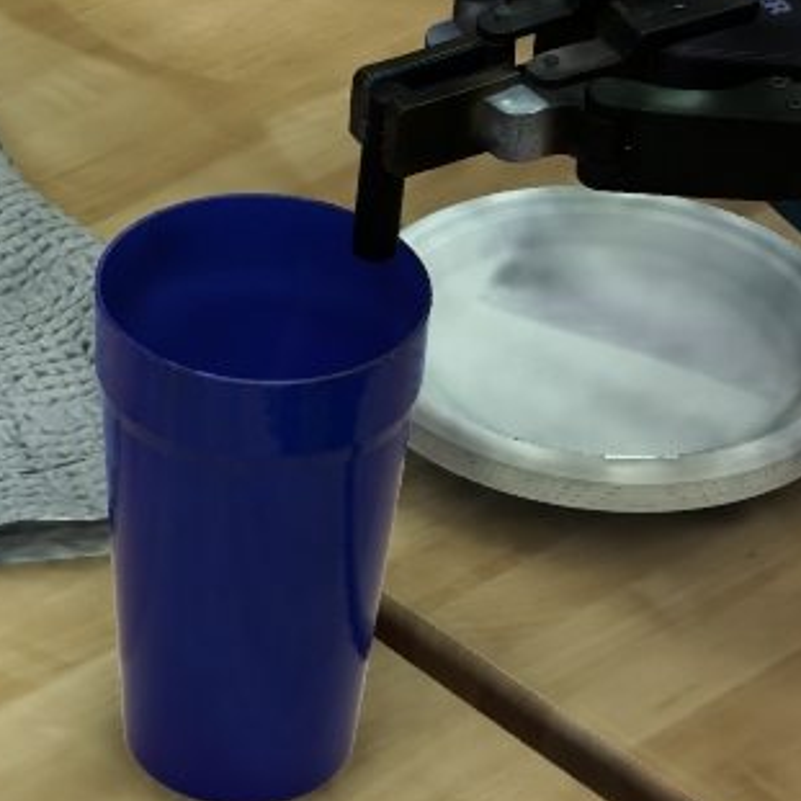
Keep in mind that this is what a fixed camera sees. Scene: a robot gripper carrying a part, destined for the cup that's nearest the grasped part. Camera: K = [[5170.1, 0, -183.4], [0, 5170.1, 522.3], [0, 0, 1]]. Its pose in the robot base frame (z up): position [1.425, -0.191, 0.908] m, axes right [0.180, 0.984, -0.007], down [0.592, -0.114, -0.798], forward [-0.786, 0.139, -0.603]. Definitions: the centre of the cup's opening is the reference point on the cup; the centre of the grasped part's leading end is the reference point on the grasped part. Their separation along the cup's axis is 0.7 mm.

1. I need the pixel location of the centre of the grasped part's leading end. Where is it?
(374, 249)
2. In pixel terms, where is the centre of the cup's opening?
(263, 285)
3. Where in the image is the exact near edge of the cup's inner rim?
(255, 380)
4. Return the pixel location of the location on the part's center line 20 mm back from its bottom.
(380, 185)
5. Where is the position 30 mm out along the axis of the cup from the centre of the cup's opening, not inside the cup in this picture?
(268, 188)
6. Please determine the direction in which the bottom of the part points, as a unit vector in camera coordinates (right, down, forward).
[-0.02, 0.79, 0.61]
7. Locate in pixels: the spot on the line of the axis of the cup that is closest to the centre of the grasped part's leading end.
(263, 283)
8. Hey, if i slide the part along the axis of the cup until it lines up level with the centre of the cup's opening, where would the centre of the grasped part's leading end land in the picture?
(373, 251)
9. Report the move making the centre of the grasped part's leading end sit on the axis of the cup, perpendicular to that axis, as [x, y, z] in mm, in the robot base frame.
[9.7, -32.2, 0.0]
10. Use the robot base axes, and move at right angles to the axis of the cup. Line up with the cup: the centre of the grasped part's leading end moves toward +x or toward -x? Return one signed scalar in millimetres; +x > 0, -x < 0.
9.7
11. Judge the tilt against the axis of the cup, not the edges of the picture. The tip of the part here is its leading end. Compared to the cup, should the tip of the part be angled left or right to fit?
Right.
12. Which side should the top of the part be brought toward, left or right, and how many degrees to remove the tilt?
Left, 2°
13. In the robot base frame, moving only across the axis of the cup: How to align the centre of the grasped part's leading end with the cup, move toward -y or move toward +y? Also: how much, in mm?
32.2 mm -y
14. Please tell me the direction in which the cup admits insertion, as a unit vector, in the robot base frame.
[0.00, 0.00, -1.00]
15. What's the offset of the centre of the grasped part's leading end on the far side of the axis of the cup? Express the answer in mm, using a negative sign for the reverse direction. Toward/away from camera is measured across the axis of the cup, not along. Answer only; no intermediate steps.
18.6
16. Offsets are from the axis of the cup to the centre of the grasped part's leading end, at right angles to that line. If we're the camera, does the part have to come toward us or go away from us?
toward us
